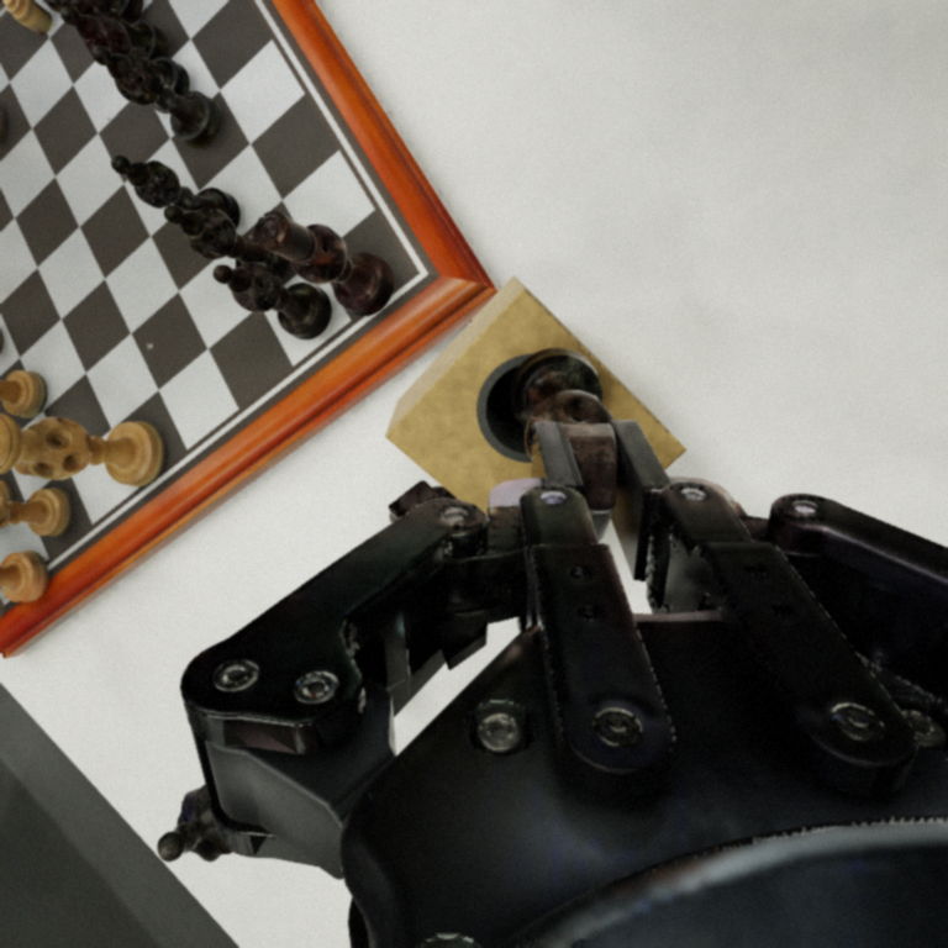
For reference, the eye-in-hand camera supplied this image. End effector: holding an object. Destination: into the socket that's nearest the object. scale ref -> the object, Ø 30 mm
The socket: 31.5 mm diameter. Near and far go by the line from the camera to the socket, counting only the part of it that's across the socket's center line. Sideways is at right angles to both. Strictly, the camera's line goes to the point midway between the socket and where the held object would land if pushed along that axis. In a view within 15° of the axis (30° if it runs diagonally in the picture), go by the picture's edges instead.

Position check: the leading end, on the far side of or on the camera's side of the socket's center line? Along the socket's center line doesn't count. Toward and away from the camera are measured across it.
camera's side
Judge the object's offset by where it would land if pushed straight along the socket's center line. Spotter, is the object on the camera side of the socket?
Yes
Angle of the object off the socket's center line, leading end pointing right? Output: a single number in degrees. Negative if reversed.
0
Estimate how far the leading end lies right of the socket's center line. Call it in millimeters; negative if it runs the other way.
9
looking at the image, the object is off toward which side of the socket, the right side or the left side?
the right side
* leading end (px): (554, 392)
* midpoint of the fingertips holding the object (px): (580, 460)
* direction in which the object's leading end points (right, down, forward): [-0.02, -0.35, 0.94]
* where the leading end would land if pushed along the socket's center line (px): (554, 391)
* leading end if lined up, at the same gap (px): (533, 410)
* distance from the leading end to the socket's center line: 9 mm
